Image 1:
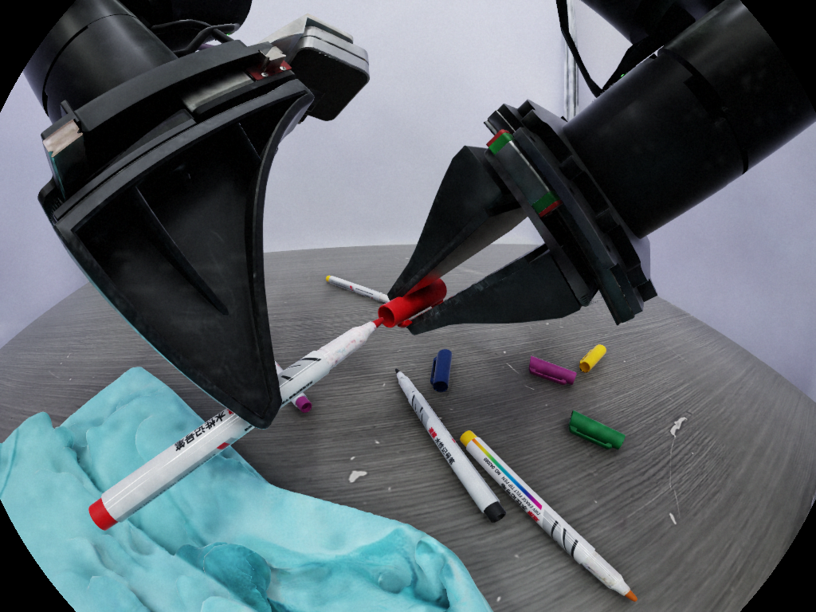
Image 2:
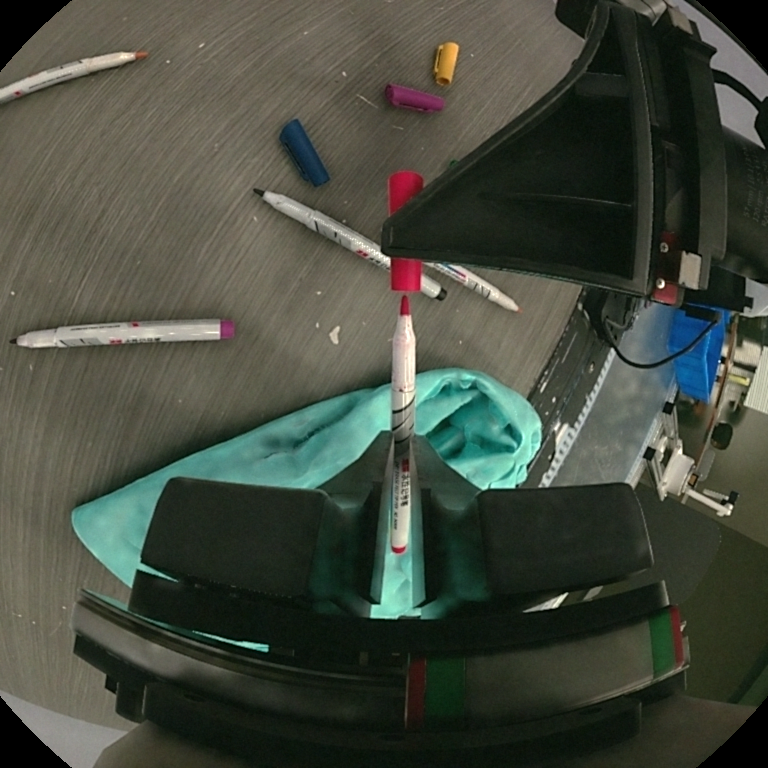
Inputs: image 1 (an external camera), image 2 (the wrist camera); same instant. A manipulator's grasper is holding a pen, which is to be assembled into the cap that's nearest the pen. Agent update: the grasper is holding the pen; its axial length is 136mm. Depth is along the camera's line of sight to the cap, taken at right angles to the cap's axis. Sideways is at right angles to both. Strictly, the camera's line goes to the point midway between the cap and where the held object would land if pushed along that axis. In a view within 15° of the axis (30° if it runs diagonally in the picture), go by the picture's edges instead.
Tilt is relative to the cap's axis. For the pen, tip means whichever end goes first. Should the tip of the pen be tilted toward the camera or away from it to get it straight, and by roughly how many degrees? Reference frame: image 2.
Away from the camera, 5°
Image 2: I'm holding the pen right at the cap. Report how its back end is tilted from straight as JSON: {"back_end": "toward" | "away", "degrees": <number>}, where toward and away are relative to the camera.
{"back_end": "away", "degrees": 5}
